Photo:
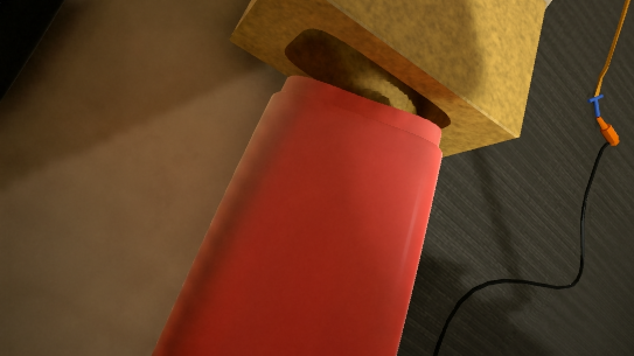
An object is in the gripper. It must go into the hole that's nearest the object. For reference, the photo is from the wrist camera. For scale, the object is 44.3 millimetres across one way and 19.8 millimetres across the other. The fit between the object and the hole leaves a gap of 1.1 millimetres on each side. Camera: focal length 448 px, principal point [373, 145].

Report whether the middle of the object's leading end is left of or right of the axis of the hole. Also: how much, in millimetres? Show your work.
Leading end at [360, 117], hole at [369, 88]
Gap along the axis ≈ 7.7 mm
Pushed straight in, it lands at [369, 93]
Its miss has a component of 1.9 px right
Scale that way ≈ 3.77 px/mm
Offset = 1.9 / 3.77 = 0.5 mm
Answer: Right, 0.5 mm
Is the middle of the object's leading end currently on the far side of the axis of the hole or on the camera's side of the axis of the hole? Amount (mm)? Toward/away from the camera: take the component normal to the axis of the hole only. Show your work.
Leading end at [360, 117], hole at [369, 88]
Gap along the axis ≈ 7.7 mm
Pushed straight in, it lands at [369, 93]
Its miss has a component of 4.2 px away from the camera
Scale that way ≈ 1.91 px/mm
Offset = 4.2 / 1.91 = 2.2 mm
Answer: Far side, 2.2 mm
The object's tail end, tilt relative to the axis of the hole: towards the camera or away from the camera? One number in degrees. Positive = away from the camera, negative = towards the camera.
-9
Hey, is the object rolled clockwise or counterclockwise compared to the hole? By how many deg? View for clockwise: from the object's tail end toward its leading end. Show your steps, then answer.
Across its leading end, its midline runs from [284, 91] to [435, 143]
Matched to the hole, that would run from [293, 72] to [419, 156]
So it's rolled about 25° counterclockwise
Answer: Counterclockwise, 25 deg
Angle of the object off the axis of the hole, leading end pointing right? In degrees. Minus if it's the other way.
-1
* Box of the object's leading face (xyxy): [284, 76, 441, 154]
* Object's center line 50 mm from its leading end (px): [293, 308]
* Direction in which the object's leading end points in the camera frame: [0.25, -0.80, 0.54]
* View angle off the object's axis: 55 deg
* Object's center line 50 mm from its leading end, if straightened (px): [287, 311]
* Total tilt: 9 deg
